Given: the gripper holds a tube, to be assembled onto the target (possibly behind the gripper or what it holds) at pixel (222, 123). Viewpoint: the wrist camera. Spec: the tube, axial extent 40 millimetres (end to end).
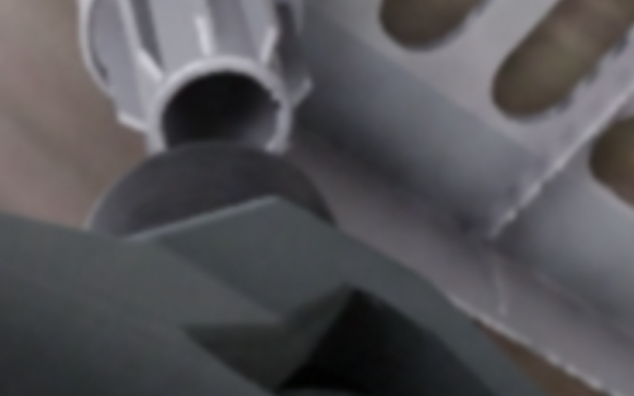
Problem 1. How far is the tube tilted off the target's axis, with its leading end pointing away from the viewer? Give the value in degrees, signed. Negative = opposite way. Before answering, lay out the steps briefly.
Leading end at [206, 247]
10 mm back along its center line: [221, 309]
If it were straight, that would be at [223, 318]
The difference has a component of 8.4 px toward the viewer
At about 9.46 px/mm, that's 8.4 / 9.46 = 0.9 mm
Its back end leans asin(0.9 / 10) = 5° that way, so its leading end points away from the viewer
=> 5

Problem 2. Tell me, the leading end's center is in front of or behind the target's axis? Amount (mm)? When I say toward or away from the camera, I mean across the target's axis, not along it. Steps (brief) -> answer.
Leading end at [206, 247], target at [222, 123]
Gap along the axis ≈ 15.0 mm
Pushed straight on, it lands at [184, 155]
Its miss has a component of 21.4 px away from the viewer
Scale that way ≈ 8.68 px/mm
Offset = 21.4 / 8.68 = 2.5 mm
=> behind, 2.5 mm

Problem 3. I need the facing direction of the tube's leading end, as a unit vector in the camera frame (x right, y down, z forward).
[-0.11, -0.41, 0.91]
